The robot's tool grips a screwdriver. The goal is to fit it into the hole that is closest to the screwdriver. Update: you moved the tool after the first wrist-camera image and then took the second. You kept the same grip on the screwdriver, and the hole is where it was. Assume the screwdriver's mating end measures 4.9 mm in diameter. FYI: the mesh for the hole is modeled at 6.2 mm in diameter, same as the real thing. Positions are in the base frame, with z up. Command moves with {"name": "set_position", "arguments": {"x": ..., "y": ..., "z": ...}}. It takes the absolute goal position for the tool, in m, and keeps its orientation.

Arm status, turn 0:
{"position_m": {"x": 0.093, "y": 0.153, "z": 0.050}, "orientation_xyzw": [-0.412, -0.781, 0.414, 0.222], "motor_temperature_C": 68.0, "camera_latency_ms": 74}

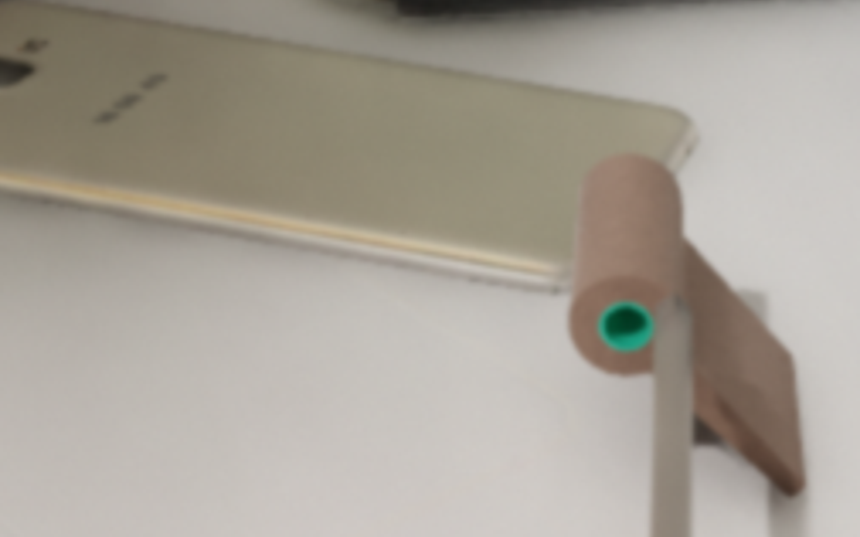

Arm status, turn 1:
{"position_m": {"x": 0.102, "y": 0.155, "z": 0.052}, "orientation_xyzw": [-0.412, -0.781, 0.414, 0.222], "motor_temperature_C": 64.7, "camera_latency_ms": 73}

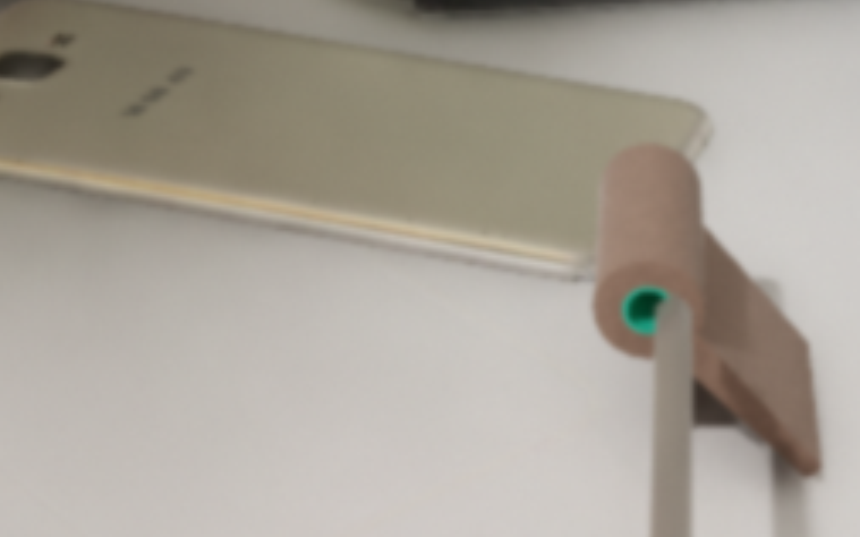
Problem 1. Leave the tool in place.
{"name": "set_position", "arguments": {"x": 0.102, "y": 0.155, "z": 0.052}}
